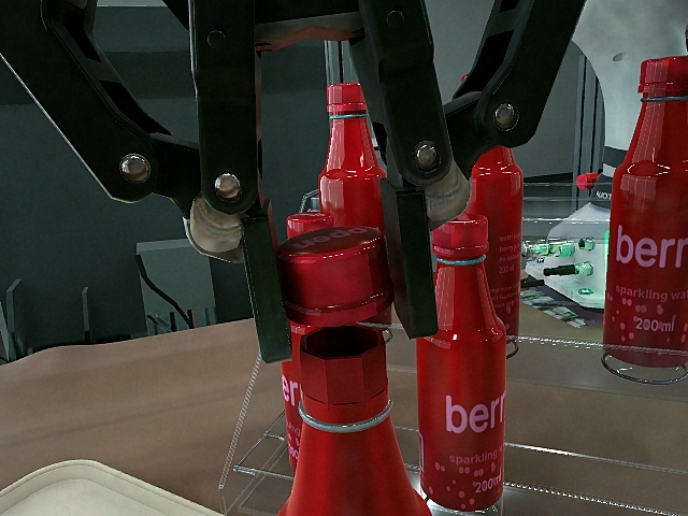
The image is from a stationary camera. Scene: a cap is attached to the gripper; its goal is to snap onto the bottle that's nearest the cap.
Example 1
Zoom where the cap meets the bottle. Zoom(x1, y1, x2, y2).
zoom(250, 180, 440, 370)
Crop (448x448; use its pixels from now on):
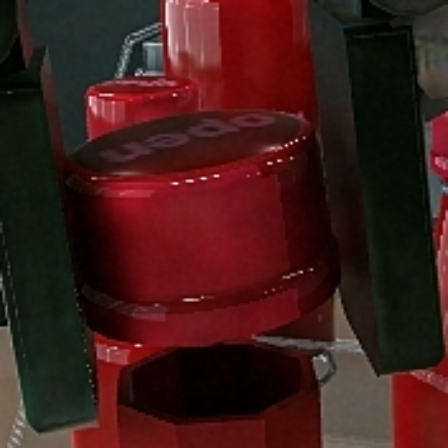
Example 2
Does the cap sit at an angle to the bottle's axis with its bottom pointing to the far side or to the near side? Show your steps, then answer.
Bottom at [209, 289]
10 mm back along its center line: [197, 204]
If it were straight, that would be at [204, 202]
The difference has a component of 0.7 px to the near side
At about 2.53 px/mm, that's 0.7 / 2.53 = 0.3 mm
Its tail end leans asin(0.3 / 10) = 2° that way, so its bottom points to the far side
Answer: Far side
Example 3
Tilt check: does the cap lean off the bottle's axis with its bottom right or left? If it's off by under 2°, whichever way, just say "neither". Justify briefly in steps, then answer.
Bottom at [209, 289]
10 mm back along its center line: [197, 204]
If it were straight, that would be at [204, 202]
The difference has a component of 7.4 px left
At about 9.23 px/mm, that's 7.4 / 9.23 = 0.8 mm
Its tail end leans asin(0.8 / 10) = 5° that way, so its bottom points right
Answer: Right
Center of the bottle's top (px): [216, 378]
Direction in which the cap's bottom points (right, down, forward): [0.14, 0.95, 0.29]
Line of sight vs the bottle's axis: 66°
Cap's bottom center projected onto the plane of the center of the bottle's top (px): [215, 380]
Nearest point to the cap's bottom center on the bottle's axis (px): [210, 287]
